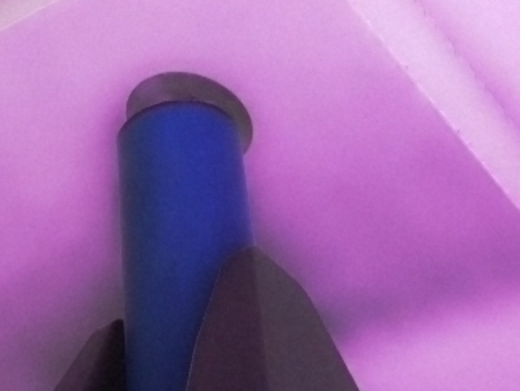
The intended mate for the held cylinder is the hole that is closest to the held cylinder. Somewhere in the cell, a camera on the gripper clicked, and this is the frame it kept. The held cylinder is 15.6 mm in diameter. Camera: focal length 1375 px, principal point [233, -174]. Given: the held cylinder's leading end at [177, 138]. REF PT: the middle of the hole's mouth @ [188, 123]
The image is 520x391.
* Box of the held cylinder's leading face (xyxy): [115, 96, 239, 177]
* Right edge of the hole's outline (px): [249, 145]
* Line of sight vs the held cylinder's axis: 51 degrees
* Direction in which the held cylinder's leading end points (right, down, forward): [-0.10, -0.61, 0.79]
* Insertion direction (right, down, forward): [0.21, -0.51, 0.84]
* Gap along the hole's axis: 6 mm
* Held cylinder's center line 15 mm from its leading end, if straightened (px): [147, 227]
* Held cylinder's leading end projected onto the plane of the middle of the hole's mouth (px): [188, 106]
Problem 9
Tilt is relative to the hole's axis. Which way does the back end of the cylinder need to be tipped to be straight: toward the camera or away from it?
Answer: The back end needs to be tipped toward the camera.
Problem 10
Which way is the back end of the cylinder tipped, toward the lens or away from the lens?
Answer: Away from the lens
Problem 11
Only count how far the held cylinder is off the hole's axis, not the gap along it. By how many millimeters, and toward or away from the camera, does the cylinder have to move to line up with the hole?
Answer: 3 mm away from the camera.
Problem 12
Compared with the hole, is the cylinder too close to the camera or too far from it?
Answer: Too close
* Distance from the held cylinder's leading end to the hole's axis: 3 mm
